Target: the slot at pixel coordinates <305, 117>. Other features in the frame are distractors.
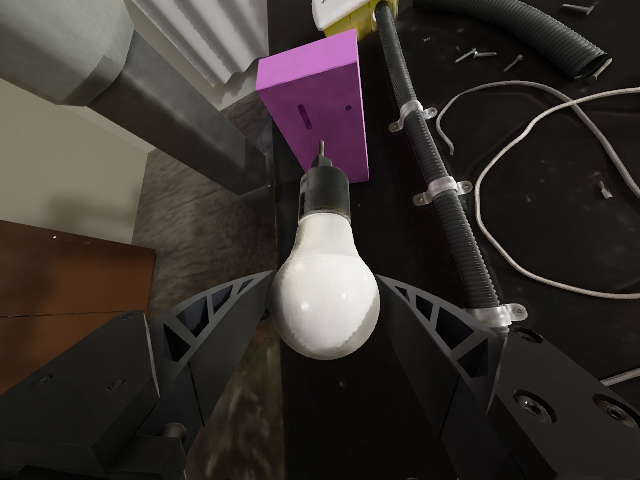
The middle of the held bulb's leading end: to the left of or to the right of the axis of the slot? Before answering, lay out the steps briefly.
Leading end at [324, 152], slot at [305, 117]
Gap along the axis ≈ 26.6 mm
Pushed straight in, it lands at [324, 123]
Its miss has a component of 19.5 px right
Scale that way ≈ 1.27 px/mm
Offset = 19.5 / 1.27 = 15.4 mm
Answer: right
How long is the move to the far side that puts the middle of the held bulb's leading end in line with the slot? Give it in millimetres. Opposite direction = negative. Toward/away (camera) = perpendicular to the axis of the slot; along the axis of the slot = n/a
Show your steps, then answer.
Leading end at [324, 152], slot at [305, 117]
Gap along the axis ≈ 26.6 mm
Pushed straight in, it lands at [324, 123]
Its miss has a component of 5.1 px to the far side
Scale that way ≈ 1.05 px/mm
Offset = 5.1 / 1.05 = 4.9 mm
Answer: -4.9
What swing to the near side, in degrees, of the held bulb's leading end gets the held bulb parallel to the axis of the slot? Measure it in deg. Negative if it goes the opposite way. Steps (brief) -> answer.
If it were straight, the held bulb would be seen about 51° from end-on
It's seen about 43° from end-on
Its rear end leans 51 - 43 = 8° to the near side, so its leading end points to the far side
Answer: 8
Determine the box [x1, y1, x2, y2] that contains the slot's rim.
[297, 104, 312, 129]
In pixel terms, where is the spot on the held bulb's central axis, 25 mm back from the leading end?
[324, 178]
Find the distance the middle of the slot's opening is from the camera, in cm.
18.6 cm
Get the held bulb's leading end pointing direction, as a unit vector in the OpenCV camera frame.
[0.01, -0.91, 0.41]
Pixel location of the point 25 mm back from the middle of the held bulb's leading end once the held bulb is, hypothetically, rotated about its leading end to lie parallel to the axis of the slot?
[324, 181]
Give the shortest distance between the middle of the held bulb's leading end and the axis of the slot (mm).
16.1
